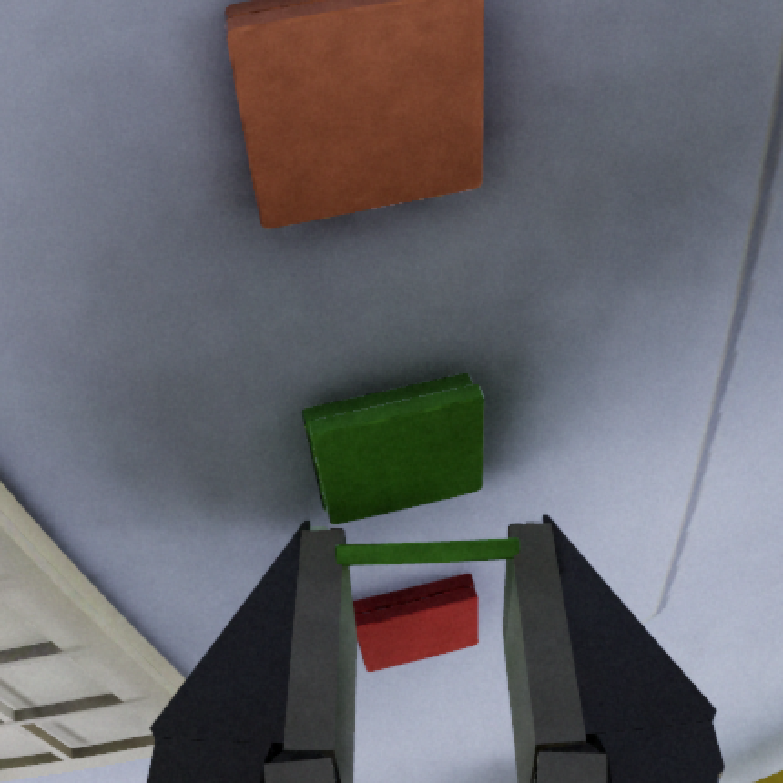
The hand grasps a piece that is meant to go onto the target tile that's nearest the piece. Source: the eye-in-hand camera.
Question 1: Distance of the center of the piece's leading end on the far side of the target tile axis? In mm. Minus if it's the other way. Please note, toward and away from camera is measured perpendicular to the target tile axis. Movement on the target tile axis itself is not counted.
6
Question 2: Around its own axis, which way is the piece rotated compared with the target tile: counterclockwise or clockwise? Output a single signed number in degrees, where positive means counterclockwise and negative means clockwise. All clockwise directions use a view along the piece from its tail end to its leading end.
1
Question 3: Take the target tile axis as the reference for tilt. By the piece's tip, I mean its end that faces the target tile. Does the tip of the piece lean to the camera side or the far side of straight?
It leans to the camera side, by 28°.
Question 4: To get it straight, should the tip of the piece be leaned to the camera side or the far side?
Lean it 28° to the far side.
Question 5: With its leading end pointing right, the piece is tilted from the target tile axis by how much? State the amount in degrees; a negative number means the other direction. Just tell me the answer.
15
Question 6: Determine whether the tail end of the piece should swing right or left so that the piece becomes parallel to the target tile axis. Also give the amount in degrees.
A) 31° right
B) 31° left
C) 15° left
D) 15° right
D
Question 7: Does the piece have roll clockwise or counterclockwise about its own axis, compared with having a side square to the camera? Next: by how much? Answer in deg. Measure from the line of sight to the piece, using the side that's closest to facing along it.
Clockwise, 2°
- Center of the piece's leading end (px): [425, 542]
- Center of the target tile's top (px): [403, 466]
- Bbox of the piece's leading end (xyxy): [334, 537, 520, 546]
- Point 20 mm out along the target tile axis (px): [438, 578]
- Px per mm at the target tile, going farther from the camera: 3.6
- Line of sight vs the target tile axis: 57°
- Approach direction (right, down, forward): [-0.26, -0.65, 0.72]
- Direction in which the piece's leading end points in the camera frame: [-0.04, -0.94, 0.33]
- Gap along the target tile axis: 11 mm
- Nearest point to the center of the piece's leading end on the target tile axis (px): [421, 525]
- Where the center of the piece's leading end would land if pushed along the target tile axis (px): [407, 485]
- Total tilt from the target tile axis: 31°
